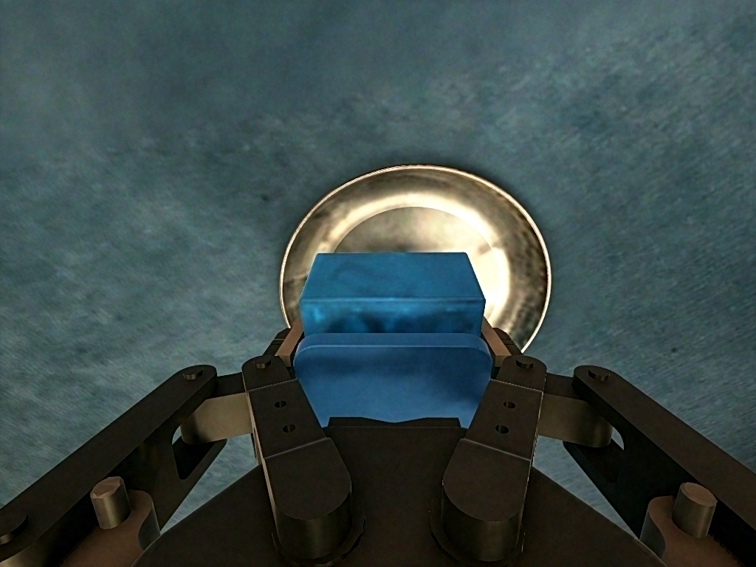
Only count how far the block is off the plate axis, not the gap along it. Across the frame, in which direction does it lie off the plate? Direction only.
left

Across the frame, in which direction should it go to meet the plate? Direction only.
right

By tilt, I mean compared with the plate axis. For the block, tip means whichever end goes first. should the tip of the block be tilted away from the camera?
yes

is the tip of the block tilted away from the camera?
no

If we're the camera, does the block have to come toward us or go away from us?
away from us
